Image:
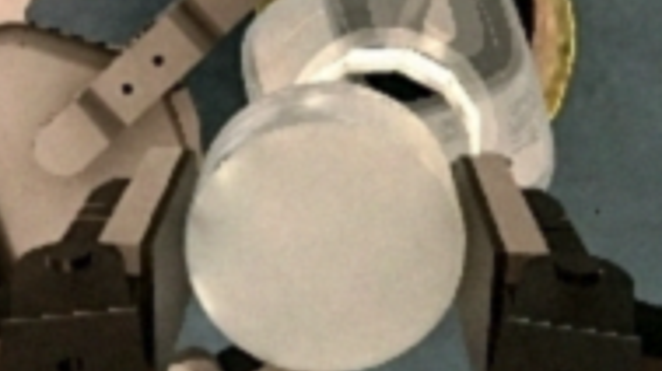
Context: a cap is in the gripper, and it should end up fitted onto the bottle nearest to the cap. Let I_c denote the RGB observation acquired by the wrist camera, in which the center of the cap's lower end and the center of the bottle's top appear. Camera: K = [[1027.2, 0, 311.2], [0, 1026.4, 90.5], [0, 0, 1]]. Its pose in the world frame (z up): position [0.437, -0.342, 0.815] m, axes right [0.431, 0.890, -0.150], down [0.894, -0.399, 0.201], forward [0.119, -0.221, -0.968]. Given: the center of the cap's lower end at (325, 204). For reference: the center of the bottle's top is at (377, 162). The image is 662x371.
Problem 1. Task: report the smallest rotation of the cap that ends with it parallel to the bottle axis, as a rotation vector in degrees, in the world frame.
[4, -7, 0]
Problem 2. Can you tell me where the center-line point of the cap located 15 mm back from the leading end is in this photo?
(323, 244)
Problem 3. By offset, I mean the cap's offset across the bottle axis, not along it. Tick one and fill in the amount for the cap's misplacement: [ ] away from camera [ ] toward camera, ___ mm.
Away from camera, 6.0 mm
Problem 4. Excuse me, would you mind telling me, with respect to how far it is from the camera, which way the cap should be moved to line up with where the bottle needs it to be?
Nearer the camera
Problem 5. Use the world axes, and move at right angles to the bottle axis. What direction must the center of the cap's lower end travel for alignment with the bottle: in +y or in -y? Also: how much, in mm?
+y, 8.0 mm
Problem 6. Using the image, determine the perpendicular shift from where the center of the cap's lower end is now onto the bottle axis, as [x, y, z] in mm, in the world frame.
[-0.4, 8.0, 0.0]
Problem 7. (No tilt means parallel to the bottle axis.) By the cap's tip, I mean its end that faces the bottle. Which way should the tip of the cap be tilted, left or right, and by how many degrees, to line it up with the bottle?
Right, 8 degrees
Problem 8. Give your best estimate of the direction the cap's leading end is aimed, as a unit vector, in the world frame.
[-0.12, -0.07, -0.99]
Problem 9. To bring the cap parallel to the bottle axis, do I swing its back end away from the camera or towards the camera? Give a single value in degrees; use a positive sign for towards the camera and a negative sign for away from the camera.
2
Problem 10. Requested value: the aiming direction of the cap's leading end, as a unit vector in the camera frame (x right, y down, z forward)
[0.03, -0.28, 0.96]
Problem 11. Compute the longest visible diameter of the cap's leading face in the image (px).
257 px
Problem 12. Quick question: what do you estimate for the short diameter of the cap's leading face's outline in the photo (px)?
237 px
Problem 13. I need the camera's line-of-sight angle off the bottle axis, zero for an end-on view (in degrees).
16 degrees
